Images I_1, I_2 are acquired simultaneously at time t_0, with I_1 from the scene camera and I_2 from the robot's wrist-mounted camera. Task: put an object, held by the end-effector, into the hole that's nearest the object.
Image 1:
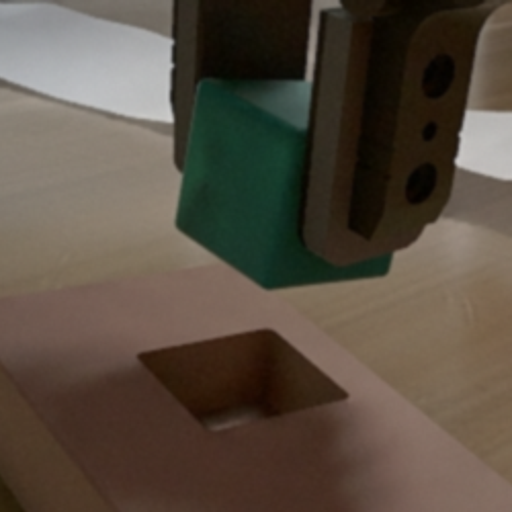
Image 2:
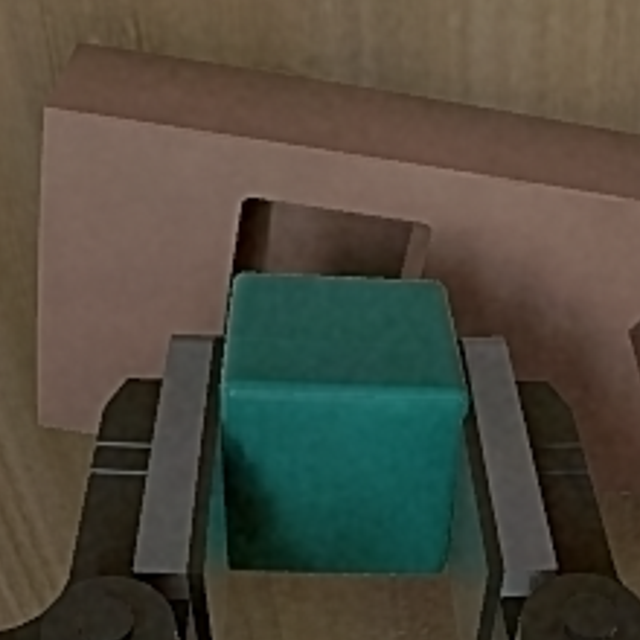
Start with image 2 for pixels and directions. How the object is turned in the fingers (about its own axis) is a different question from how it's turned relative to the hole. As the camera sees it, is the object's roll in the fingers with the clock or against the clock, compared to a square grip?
with the clock
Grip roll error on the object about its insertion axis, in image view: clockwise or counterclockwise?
clockwise
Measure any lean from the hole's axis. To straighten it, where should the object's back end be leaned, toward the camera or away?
It should be leaned away from the camera.
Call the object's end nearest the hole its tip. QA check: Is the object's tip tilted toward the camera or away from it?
The tip is tilted 6.6° away from the camera.
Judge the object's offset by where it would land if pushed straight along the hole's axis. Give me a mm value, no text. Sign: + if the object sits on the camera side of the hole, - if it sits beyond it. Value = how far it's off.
5
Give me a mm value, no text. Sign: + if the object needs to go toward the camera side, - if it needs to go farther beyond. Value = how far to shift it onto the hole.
-5
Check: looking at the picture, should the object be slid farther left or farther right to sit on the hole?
Farther left
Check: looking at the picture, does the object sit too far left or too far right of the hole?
Too far right
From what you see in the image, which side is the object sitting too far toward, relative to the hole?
The right
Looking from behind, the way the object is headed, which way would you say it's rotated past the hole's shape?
Counterclockwise.
